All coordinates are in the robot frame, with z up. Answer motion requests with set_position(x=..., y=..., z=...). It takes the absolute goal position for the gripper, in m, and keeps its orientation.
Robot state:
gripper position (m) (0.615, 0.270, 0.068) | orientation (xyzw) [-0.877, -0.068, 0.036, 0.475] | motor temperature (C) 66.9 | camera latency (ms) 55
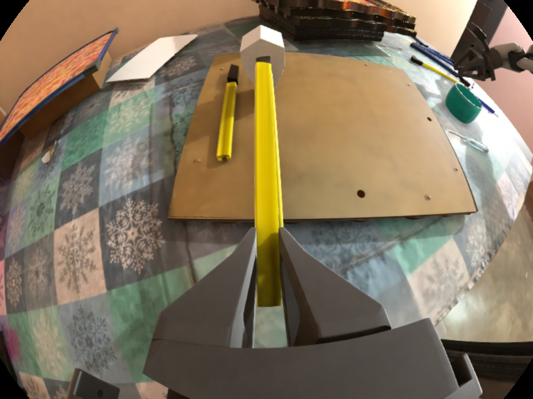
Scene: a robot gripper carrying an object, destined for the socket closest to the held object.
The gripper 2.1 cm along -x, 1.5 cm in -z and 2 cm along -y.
set_position(x=0.594, y=0.250, z=0.053)
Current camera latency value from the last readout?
55 ms
